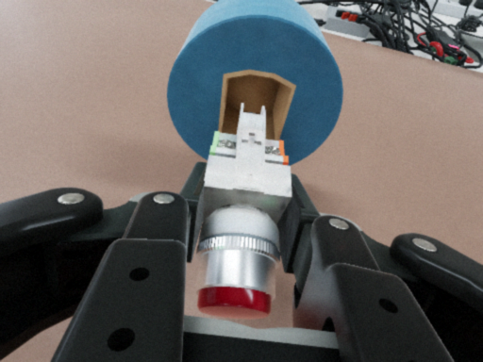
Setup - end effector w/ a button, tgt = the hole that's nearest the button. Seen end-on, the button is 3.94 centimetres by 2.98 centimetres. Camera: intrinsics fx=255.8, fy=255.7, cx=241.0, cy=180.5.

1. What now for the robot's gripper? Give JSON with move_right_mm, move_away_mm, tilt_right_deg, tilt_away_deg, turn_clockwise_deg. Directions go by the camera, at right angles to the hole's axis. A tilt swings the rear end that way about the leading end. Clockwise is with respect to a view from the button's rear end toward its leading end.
{"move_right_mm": 2.7, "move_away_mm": 0.9, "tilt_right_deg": 2, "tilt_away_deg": -6, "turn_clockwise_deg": 0}

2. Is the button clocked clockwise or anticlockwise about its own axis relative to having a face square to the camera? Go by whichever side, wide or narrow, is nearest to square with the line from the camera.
Clockwise

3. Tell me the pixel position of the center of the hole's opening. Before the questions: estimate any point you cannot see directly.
(253, 113)

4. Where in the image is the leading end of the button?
(247, 130)

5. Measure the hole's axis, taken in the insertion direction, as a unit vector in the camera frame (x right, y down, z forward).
[0.04, -0.74, 0.67]

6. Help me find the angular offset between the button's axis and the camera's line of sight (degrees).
43

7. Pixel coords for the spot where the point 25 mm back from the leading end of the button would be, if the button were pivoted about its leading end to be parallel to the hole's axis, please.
(246, 165)

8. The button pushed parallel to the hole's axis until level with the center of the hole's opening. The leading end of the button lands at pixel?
(248, 112)
